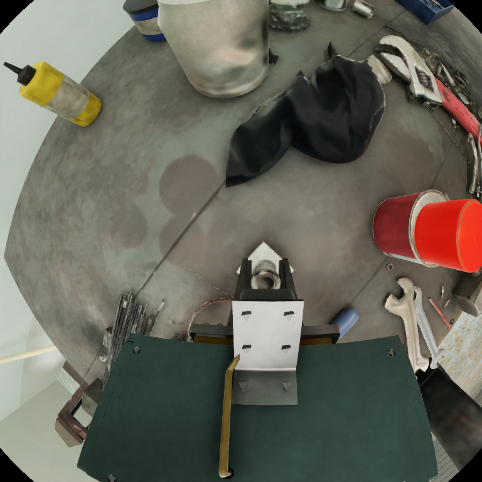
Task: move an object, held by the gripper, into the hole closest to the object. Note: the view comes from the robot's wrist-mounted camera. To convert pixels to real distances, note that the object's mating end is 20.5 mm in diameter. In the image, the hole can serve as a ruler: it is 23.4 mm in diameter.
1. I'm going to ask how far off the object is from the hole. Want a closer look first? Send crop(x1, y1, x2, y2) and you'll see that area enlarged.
crop(220, 210, 320, 310)
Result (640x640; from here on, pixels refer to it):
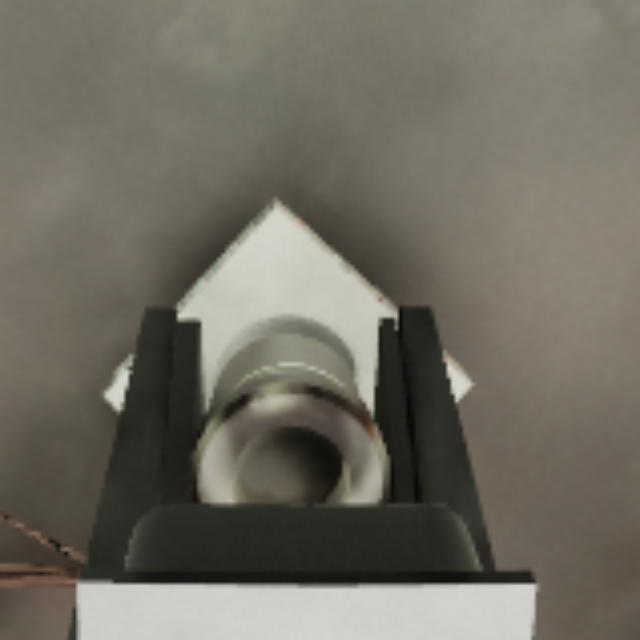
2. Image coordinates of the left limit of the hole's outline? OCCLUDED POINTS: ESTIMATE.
(212, 386)
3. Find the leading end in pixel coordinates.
(285, 407)
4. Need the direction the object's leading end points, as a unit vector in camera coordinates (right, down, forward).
[0.09, -0.03, 1.00]
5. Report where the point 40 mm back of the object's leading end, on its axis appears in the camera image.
(292, 473)
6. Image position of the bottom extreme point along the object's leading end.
(284, 479)
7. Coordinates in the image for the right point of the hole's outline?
(360, 388)
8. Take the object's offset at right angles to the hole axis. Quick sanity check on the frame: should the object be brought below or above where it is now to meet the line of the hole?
Below
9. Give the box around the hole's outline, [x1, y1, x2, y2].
[213, 315, 359, 457]
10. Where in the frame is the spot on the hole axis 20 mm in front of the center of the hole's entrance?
(288, 415)
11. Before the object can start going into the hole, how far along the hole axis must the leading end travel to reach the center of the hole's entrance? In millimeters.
Can't tell exactly when looking along the axis: probably 23 to 47 mm. A side view would settle it.
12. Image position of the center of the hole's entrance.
(286, 387)
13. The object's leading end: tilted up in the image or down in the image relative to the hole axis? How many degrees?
down, 2 degrees
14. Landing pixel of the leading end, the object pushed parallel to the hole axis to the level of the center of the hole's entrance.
(283, 366)
